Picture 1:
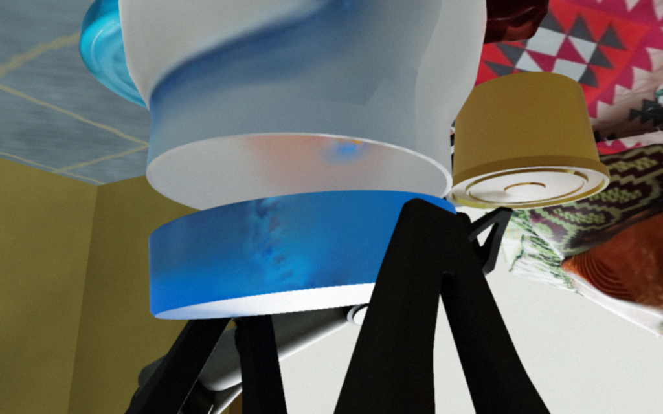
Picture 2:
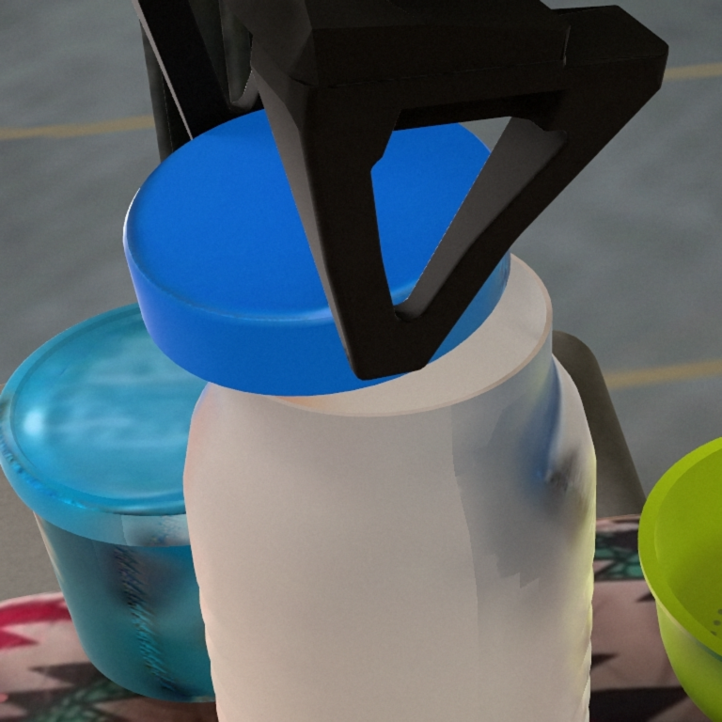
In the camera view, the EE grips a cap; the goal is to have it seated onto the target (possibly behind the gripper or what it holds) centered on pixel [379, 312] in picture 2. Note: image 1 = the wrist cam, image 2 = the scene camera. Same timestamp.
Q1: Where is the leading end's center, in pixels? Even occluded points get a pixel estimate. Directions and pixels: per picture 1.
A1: (305, 233)
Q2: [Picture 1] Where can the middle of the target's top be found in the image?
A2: (301, 190)
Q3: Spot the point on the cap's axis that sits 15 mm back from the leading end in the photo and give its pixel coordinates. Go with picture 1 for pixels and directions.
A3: (311, 290)
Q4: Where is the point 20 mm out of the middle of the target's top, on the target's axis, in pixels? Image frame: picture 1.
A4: (299, 272)
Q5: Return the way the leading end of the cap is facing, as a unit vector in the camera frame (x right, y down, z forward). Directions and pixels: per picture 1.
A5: [-0.11, -0.96, 0.24]
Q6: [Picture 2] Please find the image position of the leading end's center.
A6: (324, 269)
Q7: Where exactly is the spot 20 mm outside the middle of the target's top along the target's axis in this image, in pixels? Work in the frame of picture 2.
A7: (374, 230)
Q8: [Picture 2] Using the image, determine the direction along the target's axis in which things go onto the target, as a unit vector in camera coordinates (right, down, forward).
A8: [0.06, 0.82, 0.58]
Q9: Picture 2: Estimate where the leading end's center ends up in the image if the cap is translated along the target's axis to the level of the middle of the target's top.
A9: (326, 302)
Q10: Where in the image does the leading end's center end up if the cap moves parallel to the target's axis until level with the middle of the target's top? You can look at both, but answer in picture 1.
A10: (306, 203)
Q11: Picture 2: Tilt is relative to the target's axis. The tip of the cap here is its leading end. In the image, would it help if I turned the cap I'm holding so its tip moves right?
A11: No
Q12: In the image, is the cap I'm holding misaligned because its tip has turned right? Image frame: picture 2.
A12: Yes
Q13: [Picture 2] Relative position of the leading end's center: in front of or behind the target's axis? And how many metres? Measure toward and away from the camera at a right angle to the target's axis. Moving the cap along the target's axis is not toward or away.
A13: Behind, 0.0055 m
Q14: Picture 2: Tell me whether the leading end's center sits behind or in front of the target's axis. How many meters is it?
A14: Behind, 0.0055 m
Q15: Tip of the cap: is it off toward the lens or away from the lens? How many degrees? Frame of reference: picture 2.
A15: Away from the lens, 6°
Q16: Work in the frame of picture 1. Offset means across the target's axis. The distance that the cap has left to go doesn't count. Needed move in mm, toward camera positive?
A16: 12.1 mm
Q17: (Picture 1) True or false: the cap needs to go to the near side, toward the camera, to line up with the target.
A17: True
